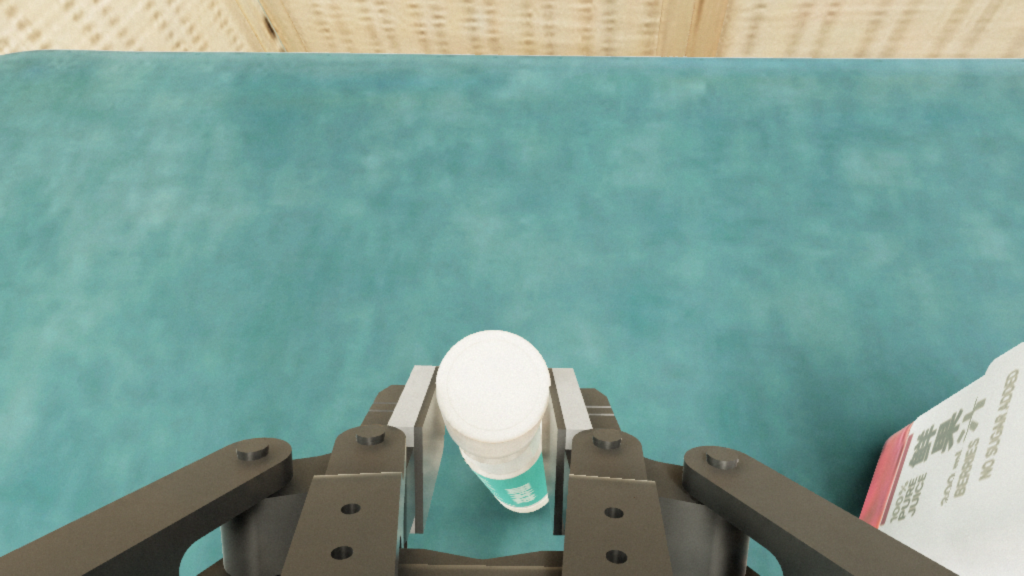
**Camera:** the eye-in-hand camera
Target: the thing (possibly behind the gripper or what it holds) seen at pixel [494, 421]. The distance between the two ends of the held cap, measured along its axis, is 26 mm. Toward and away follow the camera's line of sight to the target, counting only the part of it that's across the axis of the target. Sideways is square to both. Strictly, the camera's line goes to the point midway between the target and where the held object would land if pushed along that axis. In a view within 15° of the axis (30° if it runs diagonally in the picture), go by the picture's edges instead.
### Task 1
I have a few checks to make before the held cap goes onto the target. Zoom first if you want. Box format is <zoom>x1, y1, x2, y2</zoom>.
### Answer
<zoom>410, 340, 580, 510</zoom>
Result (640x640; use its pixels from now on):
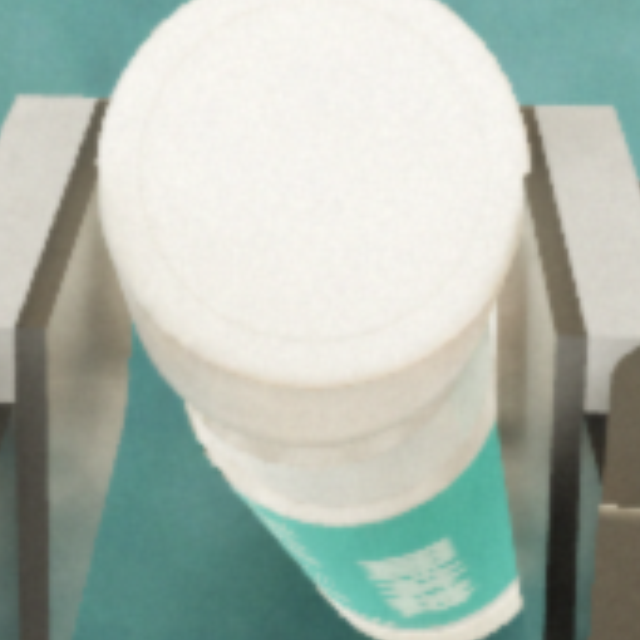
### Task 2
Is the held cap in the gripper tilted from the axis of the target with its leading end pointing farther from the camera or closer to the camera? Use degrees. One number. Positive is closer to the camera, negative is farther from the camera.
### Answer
-8
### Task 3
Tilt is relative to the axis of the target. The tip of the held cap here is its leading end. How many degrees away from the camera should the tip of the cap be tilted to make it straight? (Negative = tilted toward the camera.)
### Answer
-8°
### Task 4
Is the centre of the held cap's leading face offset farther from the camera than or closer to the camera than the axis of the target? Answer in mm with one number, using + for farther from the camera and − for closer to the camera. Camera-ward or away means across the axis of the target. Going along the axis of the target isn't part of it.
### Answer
1.6
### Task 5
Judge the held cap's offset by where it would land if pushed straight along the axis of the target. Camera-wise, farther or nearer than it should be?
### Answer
Farther
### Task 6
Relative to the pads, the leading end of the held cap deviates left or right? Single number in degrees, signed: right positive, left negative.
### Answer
-1
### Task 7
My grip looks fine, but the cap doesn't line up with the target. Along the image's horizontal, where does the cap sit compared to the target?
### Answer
To the right of it.
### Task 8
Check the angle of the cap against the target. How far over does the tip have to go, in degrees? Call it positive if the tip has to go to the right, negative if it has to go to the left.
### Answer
+5°
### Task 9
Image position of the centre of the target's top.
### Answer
(318, 306)
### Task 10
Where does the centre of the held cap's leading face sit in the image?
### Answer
(311, 258)
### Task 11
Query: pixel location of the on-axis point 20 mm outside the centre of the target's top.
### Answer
(273, 220)
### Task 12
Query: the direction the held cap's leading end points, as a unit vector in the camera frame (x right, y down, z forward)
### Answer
[-0.03, 0.38, 0.93]
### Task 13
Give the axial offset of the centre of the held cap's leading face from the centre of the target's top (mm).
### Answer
5.0 mm
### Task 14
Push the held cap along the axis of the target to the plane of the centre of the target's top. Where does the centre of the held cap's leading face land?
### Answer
(321, 278)
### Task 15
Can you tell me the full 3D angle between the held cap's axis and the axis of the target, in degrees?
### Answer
10°
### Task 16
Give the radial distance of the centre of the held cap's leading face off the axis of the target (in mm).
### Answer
2.0 mm
